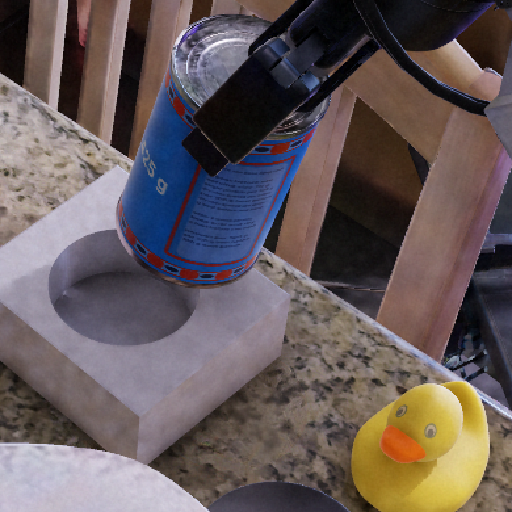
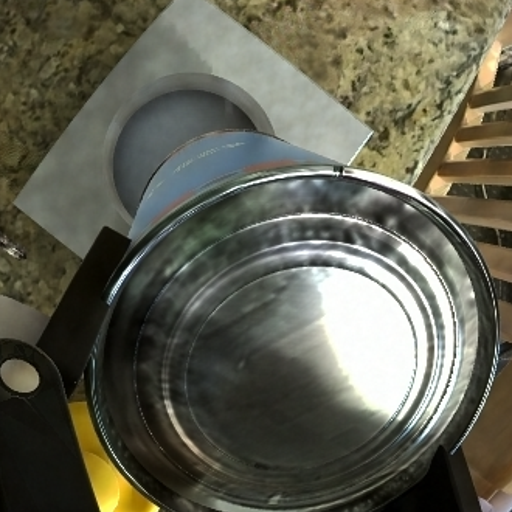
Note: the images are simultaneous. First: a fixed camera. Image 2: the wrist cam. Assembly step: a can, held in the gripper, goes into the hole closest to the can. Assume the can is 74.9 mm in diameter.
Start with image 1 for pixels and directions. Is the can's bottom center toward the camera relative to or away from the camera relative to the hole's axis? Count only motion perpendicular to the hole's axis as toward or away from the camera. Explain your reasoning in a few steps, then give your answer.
Bottom at (188,228), hole at (123,285)
Gap along the axis ≈ 30.3 mm
Pushed straight in, it lands at (184,268)
Its miss has a component of 22.6 px away from the camera
Scale that way ≈ 1.51 px/mm
Offset = 22.6 / 1.51 = 15.0 mm
So: Away
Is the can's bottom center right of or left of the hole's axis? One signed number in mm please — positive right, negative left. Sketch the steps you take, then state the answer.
Bottom at (188,228), hole at (123,285)
Gap along the axis ≈ 30.3 mm
Pushed straight in, it lands at (184,268)
Its miss has a component of 58.9 px right
Scale that way ≈ 1.98 px/mm
Offset = 58.9 / 1.98 = 29.7 mm
So: +29.7
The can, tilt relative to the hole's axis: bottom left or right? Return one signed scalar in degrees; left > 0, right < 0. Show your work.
Bottom at (188,228)
30 mm back along its center line: (204,190)
If it were straight, that would be at (192,187)
The difference has a component of 11.9 px right
At about 2.07 px/mm, that's 11.9 / 2.07 = 5.7 mm
Its tail end leans asin(5.7 / 30) = 11° that way, so its bottom points left
So: +11
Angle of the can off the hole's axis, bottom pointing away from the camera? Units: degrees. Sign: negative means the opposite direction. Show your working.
Bottom at (188,228)
30 mm back along its center line: (204,190)
If it were straight, that would be at (192,187)
The difference has a component of 0.4 px toward the camera
At about 1.52 px/mm, that's 0.4 / 1.52 = 0.3 mm
Its tail end leans asin(0.3 / 30) = 1° that way, so its bottom points away from the camera
So: +1
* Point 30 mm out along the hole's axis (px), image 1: (126,247)
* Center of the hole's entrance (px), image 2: (190,159)
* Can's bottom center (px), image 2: (237,230)
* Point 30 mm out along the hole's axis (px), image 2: (192,152)
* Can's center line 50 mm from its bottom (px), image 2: (256,273)
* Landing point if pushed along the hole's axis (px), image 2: (229,227)
